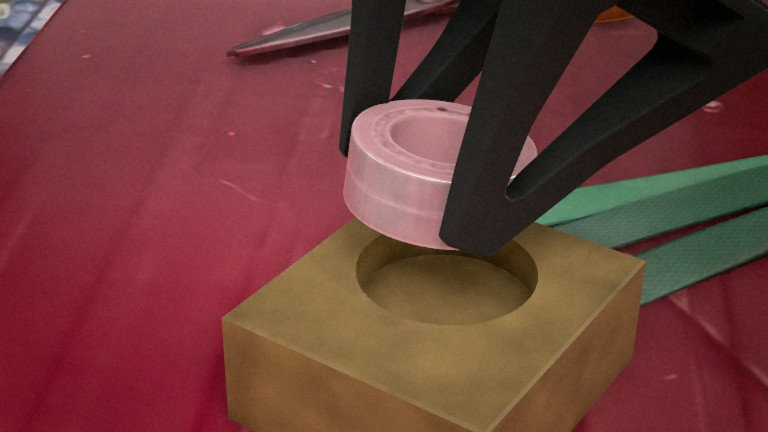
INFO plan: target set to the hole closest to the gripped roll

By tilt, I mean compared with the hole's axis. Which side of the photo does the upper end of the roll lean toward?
The right.

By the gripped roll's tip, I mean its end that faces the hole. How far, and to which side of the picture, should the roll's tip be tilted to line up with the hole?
6.7° to the right

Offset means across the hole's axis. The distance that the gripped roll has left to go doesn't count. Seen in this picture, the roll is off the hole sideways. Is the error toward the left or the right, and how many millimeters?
Toward the left, 4 mm

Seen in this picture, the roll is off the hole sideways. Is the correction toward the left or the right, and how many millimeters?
Toward the right, 4 mm

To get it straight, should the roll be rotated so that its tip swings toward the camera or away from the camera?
Away from the camera

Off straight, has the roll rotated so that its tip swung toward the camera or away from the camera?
Toward the camera

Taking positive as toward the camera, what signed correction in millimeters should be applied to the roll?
+1 mm

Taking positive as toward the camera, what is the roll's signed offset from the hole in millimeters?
-1 mm

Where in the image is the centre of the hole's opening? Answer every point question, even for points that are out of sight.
[446, 270]

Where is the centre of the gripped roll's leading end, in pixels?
[433, 203]

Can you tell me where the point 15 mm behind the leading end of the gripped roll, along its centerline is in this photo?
[444, 144]

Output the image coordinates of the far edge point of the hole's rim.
[448, 221]

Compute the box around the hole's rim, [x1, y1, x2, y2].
[356, 221, 538, 324]

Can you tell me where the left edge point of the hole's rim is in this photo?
[355, 266]

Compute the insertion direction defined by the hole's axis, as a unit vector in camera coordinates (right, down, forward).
[-0.01, 0.85, 0.53]

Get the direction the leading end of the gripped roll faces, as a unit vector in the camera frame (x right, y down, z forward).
[-0.13, 0.87, 0.48]

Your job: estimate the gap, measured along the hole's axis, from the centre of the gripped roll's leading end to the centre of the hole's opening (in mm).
17 mm

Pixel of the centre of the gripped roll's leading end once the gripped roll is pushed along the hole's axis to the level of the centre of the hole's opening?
[431, 266]
